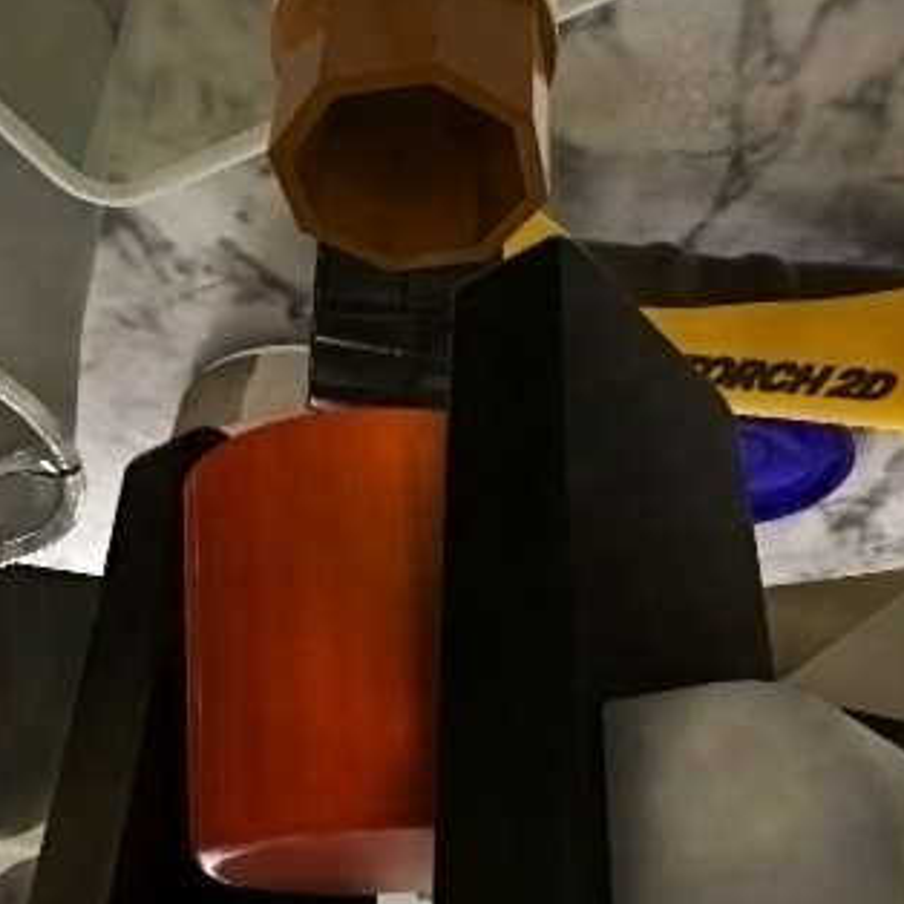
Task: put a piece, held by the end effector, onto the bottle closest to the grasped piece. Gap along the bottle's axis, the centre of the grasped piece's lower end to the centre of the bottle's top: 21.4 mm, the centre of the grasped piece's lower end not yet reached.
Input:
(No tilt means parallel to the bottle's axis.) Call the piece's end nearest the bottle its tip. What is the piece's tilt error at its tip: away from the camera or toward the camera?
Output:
The tip is off by 6° toward the camera.

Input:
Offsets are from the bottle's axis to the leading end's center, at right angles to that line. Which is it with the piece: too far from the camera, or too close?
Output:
Too far from the camera, 5.9 mm.

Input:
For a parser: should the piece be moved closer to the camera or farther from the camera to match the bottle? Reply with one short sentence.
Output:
It should be moved closer to the camera.

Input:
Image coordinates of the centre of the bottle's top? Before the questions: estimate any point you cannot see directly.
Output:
(410, 176)

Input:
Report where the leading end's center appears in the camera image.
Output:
(380, 497)

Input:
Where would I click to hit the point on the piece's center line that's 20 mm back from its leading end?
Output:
(384, 839)

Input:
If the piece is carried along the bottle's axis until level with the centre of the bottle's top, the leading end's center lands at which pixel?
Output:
(400, 237)
